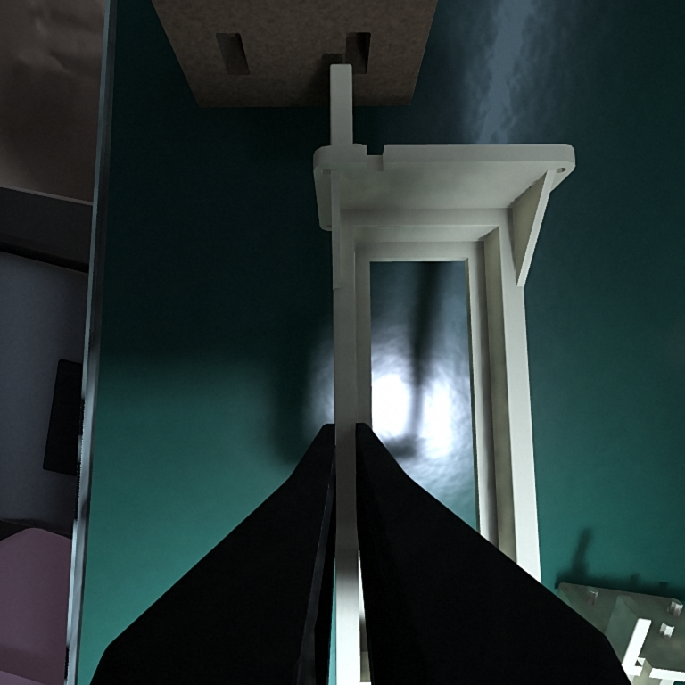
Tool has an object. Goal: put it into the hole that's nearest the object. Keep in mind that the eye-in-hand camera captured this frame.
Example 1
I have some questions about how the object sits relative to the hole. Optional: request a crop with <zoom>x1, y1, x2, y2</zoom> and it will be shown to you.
<zoom>210, 0, 490, 280</zoom>
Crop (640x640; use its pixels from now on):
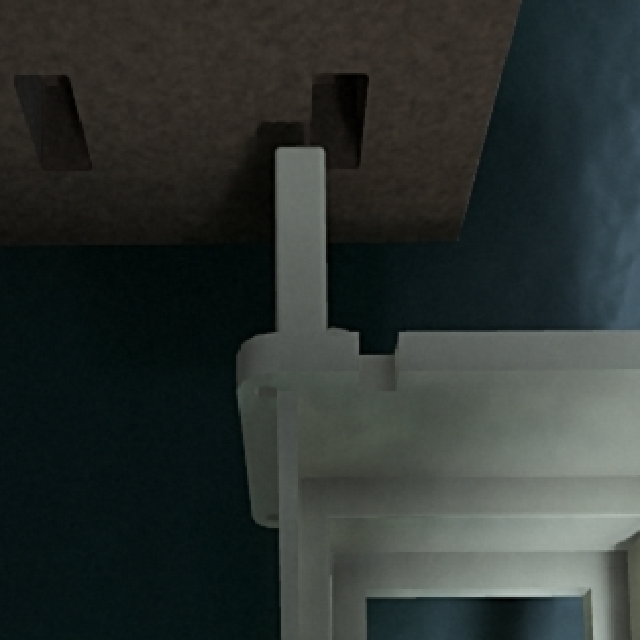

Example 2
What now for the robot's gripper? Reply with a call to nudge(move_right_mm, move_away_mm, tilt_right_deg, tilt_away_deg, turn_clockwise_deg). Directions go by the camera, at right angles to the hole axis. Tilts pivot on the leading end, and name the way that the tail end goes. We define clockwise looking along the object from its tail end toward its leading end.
nudge(4.2, -1.5, 1, -1, 1)

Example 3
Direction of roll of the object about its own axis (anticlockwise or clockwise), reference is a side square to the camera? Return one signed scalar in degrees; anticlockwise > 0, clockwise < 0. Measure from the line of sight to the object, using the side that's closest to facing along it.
-0.5
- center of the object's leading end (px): (299, 186)
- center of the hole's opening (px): (337, 124)
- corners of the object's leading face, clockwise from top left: (274, 143), (325, 143), (322, 224), (277, 224)
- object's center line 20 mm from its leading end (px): (301, 365)
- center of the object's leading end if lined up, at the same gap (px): (339, 173)
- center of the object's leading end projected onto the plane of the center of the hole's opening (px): (298, 137)
